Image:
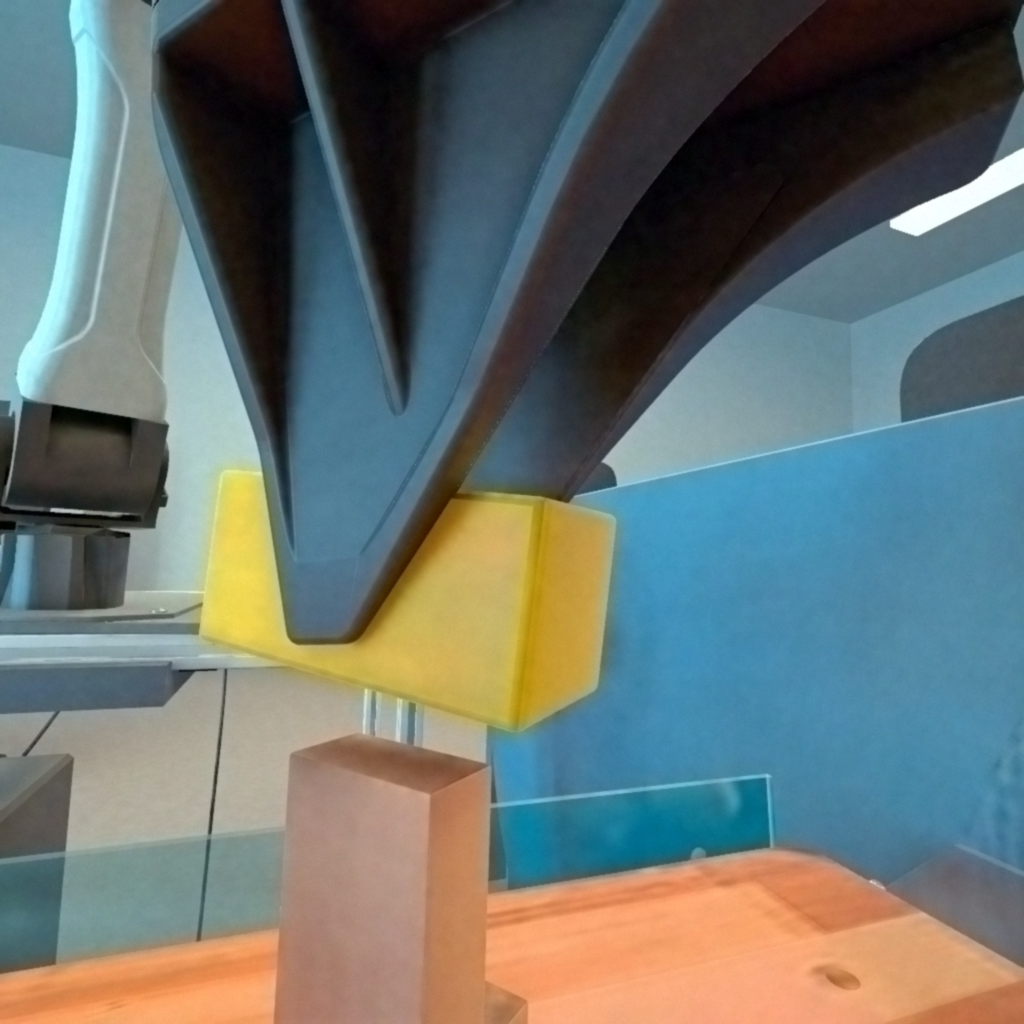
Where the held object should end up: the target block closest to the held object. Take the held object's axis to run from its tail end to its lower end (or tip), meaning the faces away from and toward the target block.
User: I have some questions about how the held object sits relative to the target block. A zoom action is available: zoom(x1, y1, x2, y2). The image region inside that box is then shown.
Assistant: zoom(110, 410, 690, 990)
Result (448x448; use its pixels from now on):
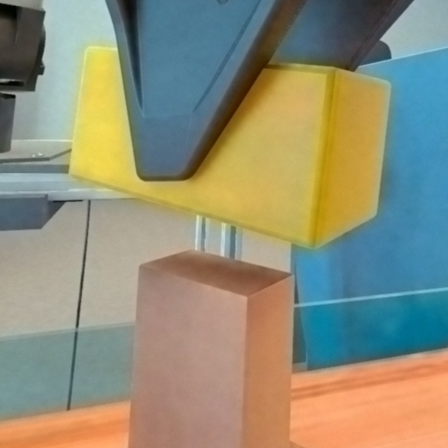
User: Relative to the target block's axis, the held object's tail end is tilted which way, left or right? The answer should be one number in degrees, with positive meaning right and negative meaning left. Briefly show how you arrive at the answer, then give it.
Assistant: Lower end at [219, 197]
10 mm back along its center line: [225, 149]
If it were straight, that would be at [222, 149]
The difference has a component of 3.9 px right
At about 4.84 px/mm, that's 3.9 / 4.84 = 0.8 mm
Its tail end leans asin(0.8 / 10) = 5° that way, so its lower end points left
Answer: 5
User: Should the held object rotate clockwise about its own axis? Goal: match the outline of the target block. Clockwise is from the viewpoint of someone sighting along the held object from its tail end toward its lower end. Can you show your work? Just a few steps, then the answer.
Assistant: Across its lower end, its midline runs from [120, 171] to [352, 232]
Matched to the target block, that would run from [128, 170] to [346, 235]
So it's rolled about 4° counterclockwise
Answer: Yes
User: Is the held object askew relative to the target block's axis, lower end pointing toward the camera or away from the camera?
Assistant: Away
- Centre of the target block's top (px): [217, 268]
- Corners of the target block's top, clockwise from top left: [138, 264], [192, 247], [298, 272], [250, 295]
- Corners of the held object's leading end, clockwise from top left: [64, 178], [165, 166], [378, 217], [316, 252]
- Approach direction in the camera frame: [-0.03, 1.00, -0.09]
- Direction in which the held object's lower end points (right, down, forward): [-0.12, 0.99, -0.03]
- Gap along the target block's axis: 14.3 mm
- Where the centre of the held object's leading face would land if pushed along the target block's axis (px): [216, 268]
